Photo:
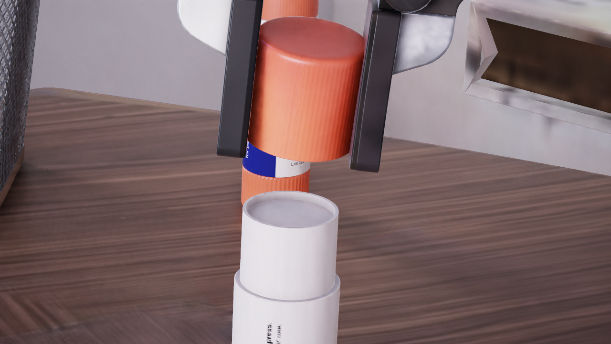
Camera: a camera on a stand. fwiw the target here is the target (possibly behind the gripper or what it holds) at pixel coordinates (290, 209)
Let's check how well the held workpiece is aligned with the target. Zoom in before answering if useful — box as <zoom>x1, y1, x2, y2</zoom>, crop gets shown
<zoom>140, 0, 470, 330</zoom>
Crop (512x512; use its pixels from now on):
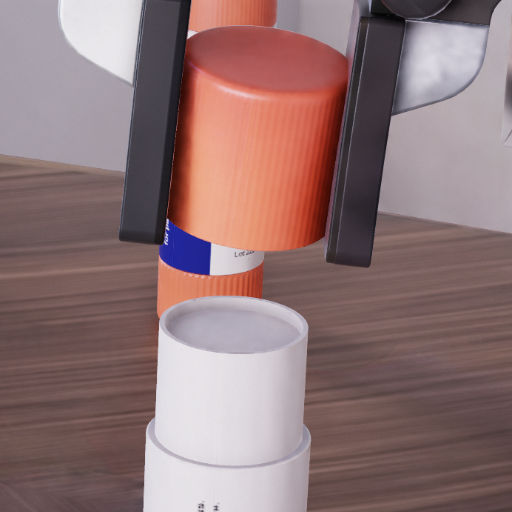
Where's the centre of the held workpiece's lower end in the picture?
[245, 211]
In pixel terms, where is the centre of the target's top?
[233, 324]
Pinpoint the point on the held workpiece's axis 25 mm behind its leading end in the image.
[268, 60]
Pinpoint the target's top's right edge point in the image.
[308, 327]
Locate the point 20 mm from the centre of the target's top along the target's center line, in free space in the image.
[239, 206]
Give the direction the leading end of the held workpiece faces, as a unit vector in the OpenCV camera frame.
[-0.14, 0.88, 0.45]
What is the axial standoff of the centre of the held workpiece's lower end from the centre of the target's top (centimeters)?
2.28 cm
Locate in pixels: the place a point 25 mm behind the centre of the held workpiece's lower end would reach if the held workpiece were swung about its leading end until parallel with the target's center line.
[252, 54]
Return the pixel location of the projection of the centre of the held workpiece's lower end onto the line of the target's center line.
[240, 189]
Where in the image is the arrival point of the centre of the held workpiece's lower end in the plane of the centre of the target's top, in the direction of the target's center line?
[238, 348]
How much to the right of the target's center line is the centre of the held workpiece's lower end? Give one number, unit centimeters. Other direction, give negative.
0.09
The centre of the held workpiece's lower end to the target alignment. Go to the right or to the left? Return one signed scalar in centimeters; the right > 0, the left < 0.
-0.09
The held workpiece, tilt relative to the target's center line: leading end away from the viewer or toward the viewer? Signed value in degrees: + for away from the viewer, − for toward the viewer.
5
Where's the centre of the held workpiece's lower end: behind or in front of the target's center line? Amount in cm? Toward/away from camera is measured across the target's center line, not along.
in front, 0.95 cm
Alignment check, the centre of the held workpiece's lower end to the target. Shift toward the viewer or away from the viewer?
away
